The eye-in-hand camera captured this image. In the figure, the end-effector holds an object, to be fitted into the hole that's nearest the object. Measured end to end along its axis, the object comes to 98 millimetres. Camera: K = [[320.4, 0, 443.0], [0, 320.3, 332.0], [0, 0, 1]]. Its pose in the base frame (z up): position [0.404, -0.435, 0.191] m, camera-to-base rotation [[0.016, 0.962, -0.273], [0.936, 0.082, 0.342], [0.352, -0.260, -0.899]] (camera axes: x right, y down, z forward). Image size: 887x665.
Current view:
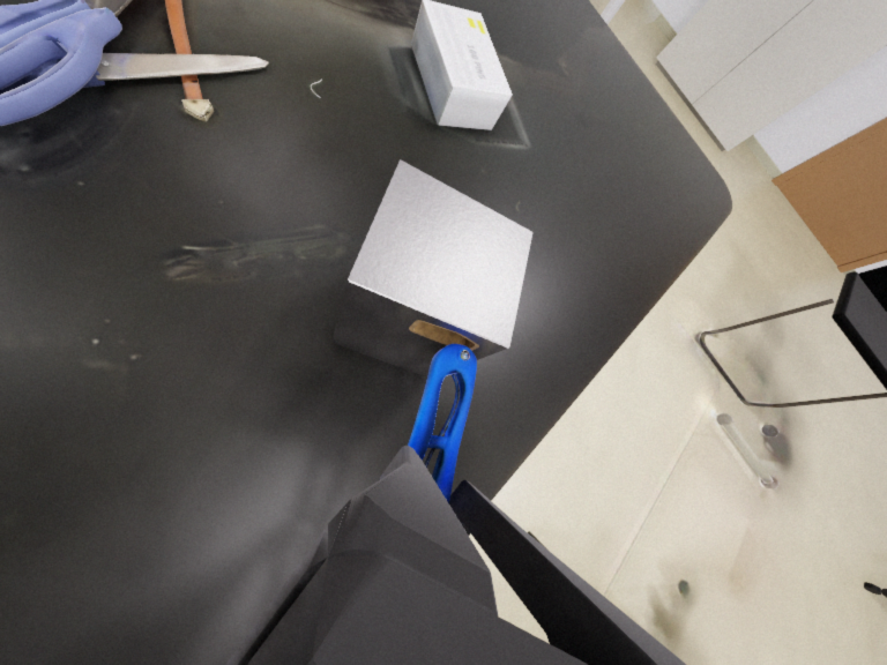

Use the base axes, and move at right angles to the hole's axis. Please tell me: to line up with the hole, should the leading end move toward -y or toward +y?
-y
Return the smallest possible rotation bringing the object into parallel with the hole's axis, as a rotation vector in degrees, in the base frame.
[0, -1, -1]
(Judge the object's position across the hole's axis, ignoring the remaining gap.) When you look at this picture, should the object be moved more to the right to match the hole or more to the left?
left
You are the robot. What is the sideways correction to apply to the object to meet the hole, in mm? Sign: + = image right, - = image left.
-7 mm
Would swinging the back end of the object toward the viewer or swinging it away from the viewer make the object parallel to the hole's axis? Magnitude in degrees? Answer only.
toward, 1 deg
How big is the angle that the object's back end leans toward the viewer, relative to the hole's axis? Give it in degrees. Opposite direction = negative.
-1
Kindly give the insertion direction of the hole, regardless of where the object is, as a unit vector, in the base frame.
[-0.96, 0.29, 0.00]
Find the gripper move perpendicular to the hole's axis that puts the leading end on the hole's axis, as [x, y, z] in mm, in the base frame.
[-2.1, -6.9, 0.3]
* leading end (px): [460, 346]
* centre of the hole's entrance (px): [444, 336]
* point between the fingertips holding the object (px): [427, 477]
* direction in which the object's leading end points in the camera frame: [0.26, -0.91, 0.34]
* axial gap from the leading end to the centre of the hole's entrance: 1 mm
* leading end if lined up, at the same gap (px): [444, 339]
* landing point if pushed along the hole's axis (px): [460, 343]
